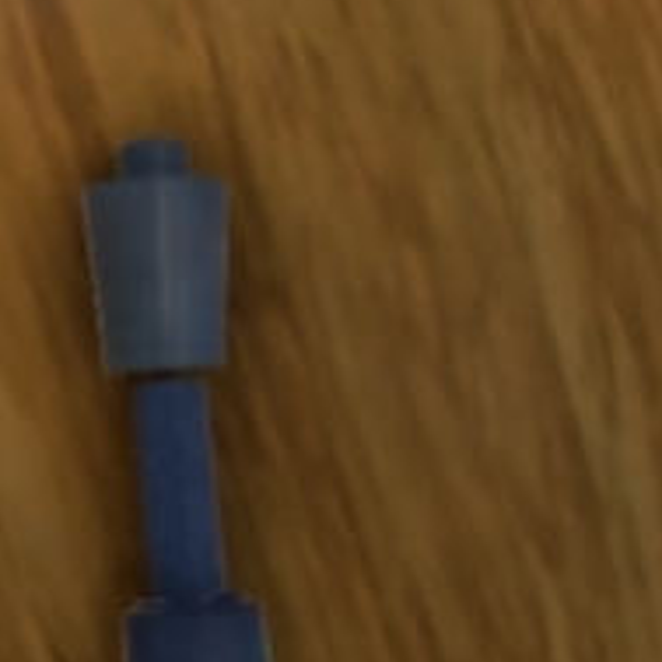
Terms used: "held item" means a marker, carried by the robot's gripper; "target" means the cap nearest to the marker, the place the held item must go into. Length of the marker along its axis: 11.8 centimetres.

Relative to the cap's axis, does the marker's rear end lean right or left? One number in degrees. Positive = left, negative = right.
-1

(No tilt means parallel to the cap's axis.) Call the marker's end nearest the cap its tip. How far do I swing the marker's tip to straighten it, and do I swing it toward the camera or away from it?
12°, toward the camera

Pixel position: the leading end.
[169, 386]

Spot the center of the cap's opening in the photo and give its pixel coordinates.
[165, 368]

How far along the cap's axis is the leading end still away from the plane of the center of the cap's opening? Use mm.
2.1 mm

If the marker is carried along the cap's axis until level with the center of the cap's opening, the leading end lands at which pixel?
[168, 369]
